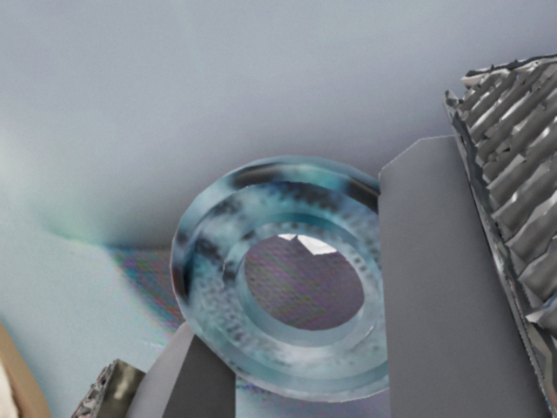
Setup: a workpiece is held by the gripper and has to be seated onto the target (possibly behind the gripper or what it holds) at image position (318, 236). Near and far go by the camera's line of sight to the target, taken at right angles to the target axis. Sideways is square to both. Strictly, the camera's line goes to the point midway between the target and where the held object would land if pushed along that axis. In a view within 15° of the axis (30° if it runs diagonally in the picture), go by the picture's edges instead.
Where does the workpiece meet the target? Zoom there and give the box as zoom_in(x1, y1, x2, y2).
zoom_in(180, 78, 520, 418)
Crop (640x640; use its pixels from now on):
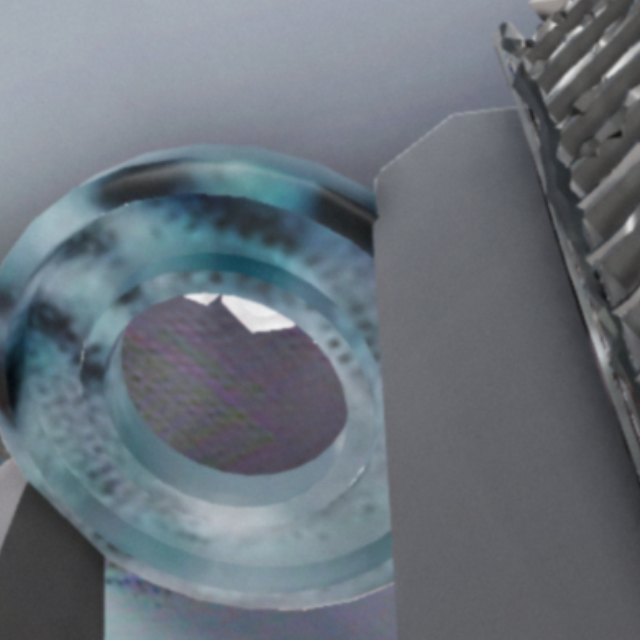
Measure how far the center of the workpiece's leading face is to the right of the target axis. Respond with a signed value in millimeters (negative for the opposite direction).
2
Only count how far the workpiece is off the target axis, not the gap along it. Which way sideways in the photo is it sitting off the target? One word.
right
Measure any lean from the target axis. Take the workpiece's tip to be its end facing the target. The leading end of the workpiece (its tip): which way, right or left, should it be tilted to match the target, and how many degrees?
Right, 4°
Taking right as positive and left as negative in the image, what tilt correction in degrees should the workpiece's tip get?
4°
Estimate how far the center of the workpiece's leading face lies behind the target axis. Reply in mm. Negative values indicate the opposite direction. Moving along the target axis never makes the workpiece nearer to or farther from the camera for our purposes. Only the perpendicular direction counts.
-2
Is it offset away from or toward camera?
Toward
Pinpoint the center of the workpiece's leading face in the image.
[233, 377]
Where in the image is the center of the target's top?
[260, 298]
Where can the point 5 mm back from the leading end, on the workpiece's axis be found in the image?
[221, 405]
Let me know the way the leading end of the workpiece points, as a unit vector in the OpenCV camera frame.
[0.27, -0.40, 0.87]
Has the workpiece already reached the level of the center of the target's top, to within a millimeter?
No
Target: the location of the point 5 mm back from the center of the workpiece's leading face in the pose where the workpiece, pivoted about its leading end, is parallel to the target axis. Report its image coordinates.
[218, 404]
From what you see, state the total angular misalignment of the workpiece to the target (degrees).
4°
